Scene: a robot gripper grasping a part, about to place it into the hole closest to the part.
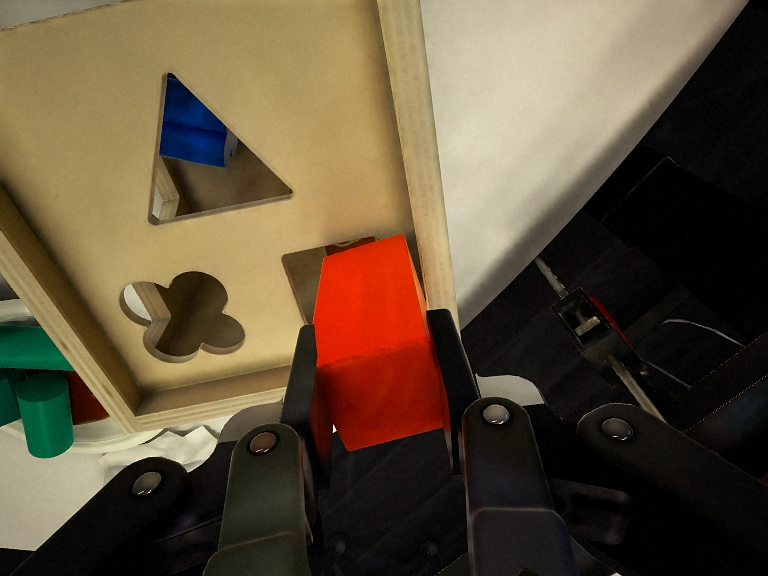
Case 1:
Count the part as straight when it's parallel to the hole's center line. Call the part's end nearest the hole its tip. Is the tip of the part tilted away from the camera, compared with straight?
Yes
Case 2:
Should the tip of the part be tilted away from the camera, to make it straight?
No
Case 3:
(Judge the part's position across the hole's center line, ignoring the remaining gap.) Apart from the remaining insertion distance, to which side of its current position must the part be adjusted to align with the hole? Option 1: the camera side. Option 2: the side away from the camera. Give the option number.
2
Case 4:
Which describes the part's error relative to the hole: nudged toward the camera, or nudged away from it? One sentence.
It's nudged toward the camera.
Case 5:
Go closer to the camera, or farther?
Farther.
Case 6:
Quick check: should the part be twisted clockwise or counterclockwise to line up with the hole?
clockwise
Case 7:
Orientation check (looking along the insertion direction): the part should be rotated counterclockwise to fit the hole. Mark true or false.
False
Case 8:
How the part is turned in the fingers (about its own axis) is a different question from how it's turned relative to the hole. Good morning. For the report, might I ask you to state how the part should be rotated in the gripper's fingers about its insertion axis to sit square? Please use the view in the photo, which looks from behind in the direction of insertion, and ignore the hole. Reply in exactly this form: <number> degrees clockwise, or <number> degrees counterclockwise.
11 degrees clockwise
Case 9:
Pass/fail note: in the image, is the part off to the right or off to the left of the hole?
Off to the right
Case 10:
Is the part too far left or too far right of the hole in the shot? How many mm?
Right, 13 mm
